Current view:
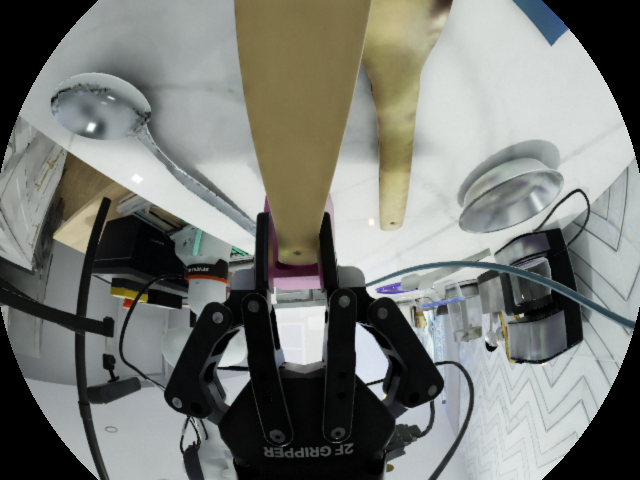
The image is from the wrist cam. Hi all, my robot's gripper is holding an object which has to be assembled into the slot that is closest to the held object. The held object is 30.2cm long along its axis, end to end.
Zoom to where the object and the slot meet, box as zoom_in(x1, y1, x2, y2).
zoom_in(120, 90, 360, 330)
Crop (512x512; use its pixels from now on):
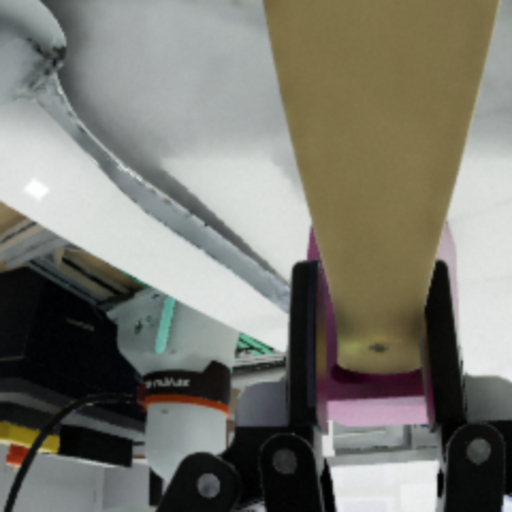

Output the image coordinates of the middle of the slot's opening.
[371, 369]

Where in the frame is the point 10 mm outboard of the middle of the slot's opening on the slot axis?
[360, 360]

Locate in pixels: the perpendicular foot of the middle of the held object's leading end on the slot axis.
[368, 366]

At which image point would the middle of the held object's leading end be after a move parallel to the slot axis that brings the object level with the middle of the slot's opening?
[383, 367]

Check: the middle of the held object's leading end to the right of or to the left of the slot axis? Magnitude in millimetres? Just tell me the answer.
right, 3.9 mm

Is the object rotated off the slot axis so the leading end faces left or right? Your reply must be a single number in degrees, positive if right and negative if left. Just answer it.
-18

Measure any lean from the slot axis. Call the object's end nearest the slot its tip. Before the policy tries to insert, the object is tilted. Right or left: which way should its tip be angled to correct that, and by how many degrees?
Right, 18 degrees

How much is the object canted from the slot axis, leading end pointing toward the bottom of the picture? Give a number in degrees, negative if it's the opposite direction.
0
